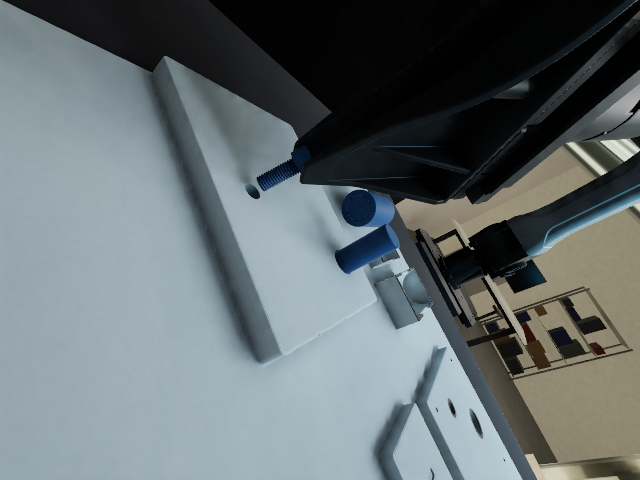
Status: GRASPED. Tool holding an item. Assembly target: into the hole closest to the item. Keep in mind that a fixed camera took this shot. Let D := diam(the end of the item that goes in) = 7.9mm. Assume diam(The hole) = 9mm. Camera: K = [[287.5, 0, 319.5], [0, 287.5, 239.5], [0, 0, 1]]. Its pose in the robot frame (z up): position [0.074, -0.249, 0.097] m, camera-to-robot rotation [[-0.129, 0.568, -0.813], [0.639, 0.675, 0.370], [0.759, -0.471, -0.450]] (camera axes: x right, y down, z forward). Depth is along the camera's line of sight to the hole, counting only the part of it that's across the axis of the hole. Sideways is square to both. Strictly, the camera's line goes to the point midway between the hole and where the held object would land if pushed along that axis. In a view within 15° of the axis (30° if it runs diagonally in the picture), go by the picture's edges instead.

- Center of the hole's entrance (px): (252, 191)
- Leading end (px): (260, 184)
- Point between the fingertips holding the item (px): (298, 163)
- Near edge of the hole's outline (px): (248, 194)
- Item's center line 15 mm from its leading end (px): (287, 169)
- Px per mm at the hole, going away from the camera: 1.1
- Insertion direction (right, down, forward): [-0.76, 0.47, 0.45]
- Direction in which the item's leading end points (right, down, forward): [-0.89, 0.45, 0.10]
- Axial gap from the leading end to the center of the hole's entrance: 5.5 mm
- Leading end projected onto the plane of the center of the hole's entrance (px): (252, 190)
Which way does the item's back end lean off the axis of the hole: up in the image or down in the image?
Down
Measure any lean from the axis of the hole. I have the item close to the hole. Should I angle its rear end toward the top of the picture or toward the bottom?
Top
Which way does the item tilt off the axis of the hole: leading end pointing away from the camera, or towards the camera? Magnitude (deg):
18.5° towards
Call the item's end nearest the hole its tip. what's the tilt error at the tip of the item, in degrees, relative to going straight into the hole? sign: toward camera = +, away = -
+18.5°
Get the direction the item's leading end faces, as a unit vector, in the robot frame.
[0.29, -0.23, -0.93]
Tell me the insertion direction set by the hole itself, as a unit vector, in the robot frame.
[0.00, 0.00, -1.00]
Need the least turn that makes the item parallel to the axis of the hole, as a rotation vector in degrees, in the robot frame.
[13, 17, 0]
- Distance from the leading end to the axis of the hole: 0.3 mm
